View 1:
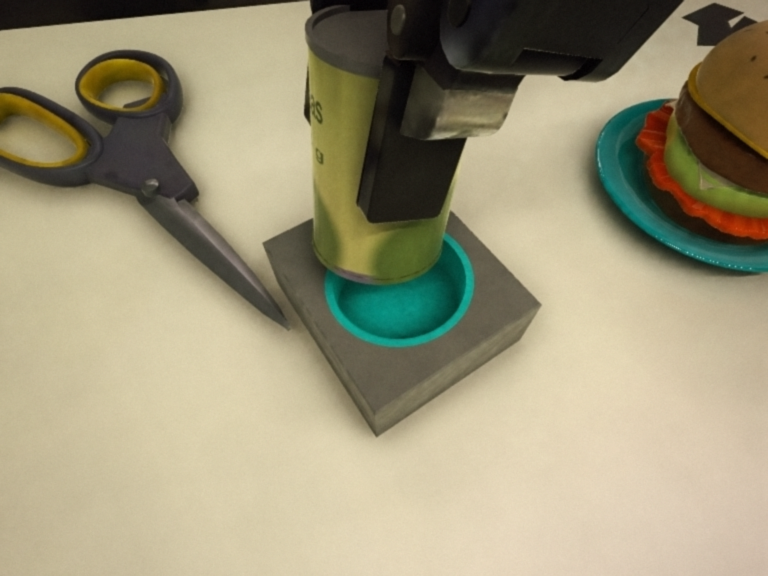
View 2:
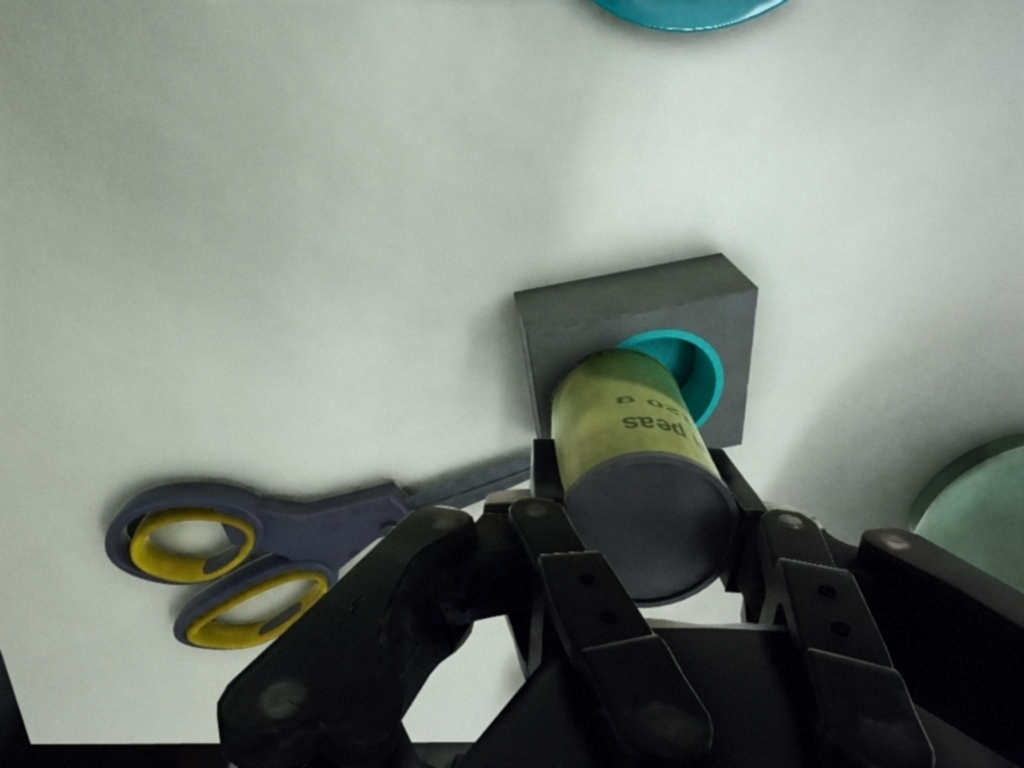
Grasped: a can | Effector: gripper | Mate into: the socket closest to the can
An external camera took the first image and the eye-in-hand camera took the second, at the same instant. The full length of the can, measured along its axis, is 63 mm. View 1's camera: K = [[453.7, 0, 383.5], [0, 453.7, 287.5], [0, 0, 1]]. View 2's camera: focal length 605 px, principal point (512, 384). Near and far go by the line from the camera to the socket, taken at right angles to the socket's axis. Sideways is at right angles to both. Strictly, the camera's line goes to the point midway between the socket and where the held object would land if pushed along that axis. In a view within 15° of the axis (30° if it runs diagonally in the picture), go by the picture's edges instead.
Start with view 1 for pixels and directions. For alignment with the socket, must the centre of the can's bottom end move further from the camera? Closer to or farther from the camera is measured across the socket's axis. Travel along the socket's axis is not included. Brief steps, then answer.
View 1: leading end at (378, 238), socket at (399, 278)
View 2: leading end at (615, 410), socket at (652, 395)
Let g be the gap along the axis, d the offset away from view 1's camera, and s the offset to the right in view 1
s ≈ -7.1 mm
In view 1 it looks 12.8 mm out along the axis: 0.53 g + 0.85 d + 0.04 s = 12.8
In view 2 it looks -0.9 mm out along the axis: 0.66 g - 0.62 d - 0.42 s = -0.9
Solving: g = 5.4 mm, d = 12.0 mm
Answer: no
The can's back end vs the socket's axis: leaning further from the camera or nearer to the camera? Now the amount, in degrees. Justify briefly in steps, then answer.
Leading end at (378, 238)
10 mm back along its center line: (380, 214)
If it were straight, that would be at (377, 219)
The difference has a component of 5.4 px further from the camera
At about 2.49 px/mm, that's 5.4 / 2.49 = 2.2 mm
Its back end leans asin(2.2 / 10) = 13° that way, so its leading end points nearer to the camera
Answer: 13° further
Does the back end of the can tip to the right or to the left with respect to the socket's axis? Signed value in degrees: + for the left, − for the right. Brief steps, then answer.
Leading end at (378, 238)
10 mm back along its center line: (380, 214)
If it were straight, that would be at (377, 219)
The difference has a component of 2.6 px to the right
At about 3.18 px/mm, that's 2.6 / 3.18 = 0.8 mm
Its back end leans asin(0.8 / 10) = 5° that way, so its leading end points to the left
Answer: -5
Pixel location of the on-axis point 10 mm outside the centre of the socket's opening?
(400, 261)
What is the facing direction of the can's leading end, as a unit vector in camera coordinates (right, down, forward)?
[-0.08, 0.68, 0.73]
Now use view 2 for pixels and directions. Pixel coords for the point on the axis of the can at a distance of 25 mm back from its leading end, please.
(626, 451)
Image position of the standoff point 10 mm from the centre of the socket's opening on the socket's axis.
(662, 413)
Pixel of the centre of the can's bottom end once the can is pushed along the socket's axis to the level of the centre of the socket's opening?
(611, 400)
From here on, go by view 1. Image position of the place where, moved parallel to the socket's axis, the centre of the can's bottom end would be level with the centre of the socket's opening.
(378, 247)
